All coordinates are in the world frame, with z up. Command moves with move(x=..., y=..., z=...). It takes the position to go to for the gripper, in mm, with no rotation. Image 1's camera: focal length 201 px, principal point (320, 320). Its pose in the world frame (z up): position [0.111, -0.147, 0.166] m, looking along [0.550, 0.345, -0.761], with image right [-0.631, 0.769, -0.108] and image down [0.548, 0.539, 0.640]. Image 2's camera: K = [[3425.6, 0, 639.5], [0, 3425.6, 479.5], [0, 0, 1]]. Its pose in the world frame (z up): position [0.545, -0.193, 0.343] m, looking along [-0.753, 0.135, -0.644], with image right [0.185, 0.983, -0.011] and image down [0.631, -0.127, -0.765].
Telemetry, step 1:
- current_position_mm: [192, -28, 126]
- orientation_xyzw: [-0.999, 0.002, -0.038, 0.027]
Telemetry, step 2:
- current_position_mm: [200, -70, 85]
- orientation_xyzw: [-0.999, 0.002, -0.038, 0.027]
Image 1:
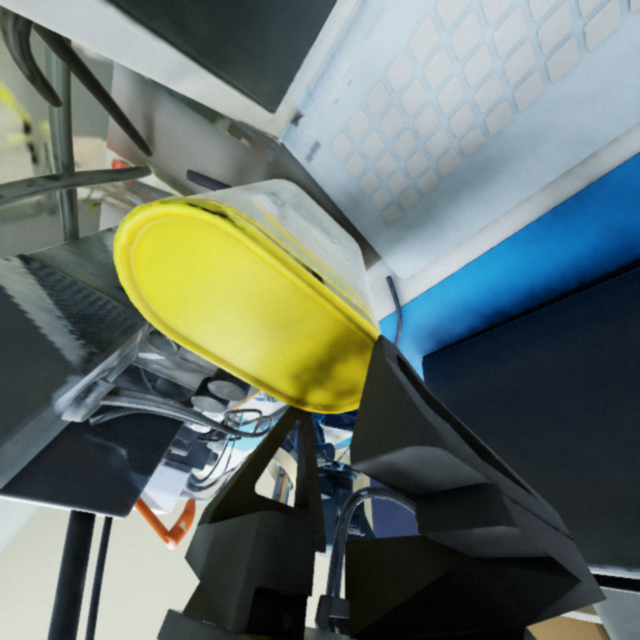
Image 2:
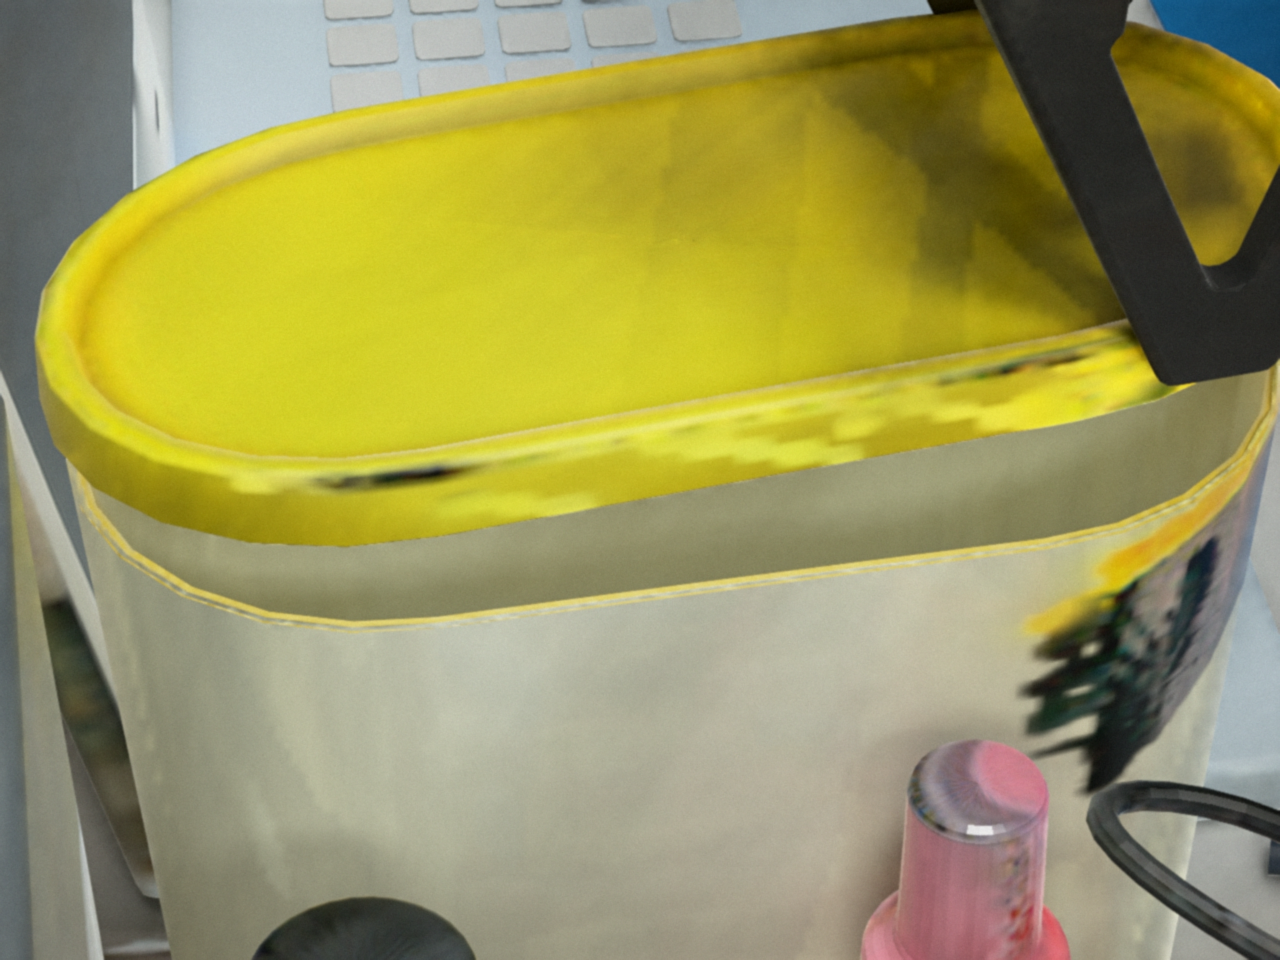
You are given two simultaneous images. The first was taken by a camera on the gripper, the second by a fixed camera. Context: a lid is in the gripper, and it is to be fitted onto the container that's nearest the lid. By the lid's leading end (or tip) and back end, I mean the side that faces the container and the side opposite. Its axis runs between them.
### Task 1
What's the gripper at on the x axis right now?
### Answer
200 mm
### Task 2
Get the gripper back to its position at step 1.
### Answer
move(x=192, y=-28, z=126)
